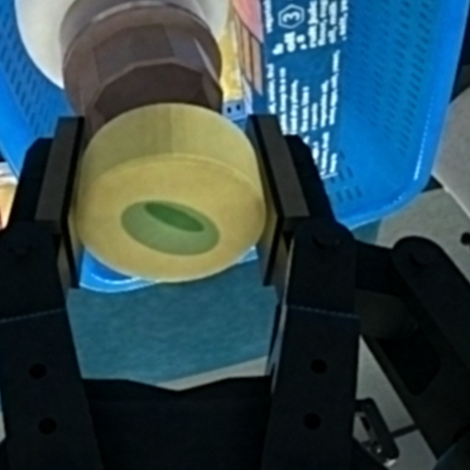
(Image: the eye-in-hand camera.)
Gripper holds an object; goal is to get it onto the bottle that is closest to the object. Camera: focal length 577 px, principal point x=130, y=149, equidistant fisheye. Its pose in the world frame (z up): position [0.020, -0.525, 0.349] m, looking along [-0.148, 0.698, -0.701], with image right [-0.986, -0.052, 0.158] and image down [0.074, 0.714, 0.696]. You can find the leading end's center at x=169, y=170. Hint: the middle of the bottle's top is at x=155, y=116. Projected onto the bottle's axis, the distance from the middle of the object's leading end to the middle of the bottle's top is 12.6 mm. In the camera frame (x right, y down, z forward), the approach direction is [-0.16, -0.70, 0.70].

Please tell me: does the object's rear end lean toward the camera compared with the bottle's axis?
yes

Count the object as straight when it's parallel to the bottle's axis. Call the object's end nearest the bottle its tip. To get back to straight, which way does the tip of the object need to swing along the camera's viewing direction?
Toward the camera

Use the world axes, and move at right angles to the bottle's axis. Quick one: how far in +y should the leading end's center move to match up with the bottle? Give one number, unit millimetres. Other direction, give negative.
-5.6

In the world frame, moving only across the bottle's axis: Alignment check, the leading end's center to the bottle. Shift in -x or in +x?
+x

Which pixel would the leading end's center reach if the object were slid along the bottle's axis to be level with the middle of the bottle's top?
x=158, y=133

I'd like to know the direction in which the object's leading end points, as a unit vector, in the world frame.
[-0.18, 0.04, -0.98]

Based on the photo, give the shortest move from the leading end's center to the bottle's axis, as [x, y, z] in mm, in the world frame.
[1.2, -5.6, 0.0]

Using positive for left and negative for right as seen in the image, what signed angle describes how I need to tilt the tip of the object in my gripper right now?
9°

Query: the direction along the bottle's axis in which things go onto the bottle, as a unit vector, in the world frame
[0.00, 0.00, -1.00]

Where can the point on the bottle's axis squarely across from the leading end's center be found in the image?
x=166, y=153

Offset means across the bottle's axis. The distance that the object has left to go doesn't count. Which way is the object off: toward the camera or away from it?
Away from the camera, 5.7 mm.

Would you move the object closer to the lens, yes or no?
Yes
